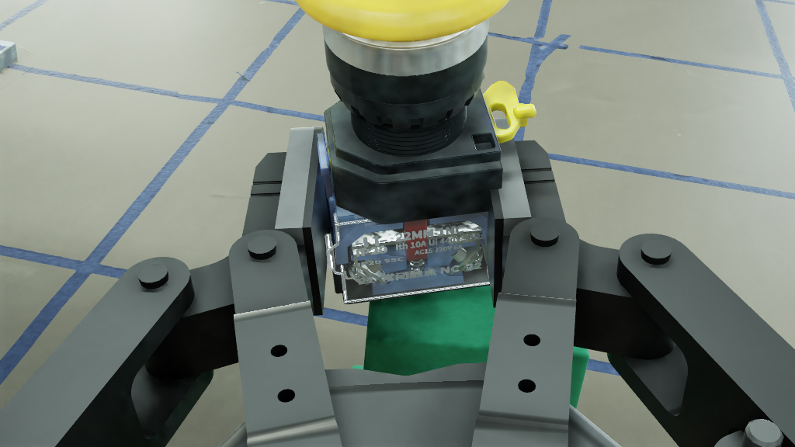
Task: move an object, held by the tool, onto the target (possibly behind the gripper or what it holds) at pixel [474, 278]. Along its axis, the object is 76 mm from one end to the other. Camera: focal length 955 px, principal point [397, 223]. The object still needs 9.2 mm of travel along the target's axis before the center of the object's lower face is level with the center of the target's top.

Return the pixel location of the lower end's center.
[409, 250]

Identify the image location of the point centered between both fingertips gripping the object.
[402, 174]

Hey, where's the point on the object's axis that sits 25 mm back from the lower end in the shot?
[407, 167]

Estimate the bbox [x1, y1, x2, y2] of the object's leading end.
[325, 198, 500, 307]

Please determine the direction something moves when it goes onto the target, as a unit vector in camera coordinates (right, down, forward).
[-0.08, 0.84, 0.54]

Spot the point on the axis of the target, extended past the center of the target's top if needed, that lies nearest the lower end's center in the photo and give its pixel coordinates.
[479, 244]

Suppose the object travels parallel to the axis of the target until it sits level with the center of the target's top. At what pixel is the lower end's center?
[406, 284]

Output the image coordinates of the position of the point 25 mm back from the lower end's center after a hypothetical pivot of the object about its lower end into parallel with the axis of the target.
[420, 150]

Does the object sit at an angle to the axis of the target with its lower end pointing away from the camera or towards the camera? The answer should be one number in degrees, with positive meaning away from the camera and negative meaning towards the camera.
15

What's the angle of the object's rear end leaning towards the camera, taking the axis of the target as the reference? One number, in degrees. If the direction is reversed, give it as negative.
15

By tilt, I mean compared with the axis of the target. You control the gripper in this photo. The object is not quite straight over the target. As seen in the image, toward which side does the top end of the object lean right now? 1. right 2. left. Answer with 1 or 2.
2

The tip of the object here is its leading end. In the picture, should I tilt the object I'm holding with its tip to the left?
Yes

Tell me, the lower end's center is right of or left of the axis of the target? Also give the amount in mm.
15.1 mm left

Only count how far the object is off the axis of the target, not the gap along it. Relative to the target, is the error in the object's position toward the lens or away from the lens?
Toward the lens

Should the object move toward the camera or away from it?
away

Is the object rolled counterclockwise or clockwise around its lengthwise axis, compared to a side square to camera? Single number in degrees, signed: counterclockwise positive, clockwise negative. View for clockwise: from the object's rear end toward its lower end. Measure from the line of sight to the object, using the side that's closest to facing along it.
7

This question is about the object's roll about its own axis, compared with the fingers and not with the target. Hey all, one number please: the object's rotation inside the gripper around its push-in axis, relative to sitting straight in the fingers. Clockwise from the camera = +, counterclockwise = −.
-7°

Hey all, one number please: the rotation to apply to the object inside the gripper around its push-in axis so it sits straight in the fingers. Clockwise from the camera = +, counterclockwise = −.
7°

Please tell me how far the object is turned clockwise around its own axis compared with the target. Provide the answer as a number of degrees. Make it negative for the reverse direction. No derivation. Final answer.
-10
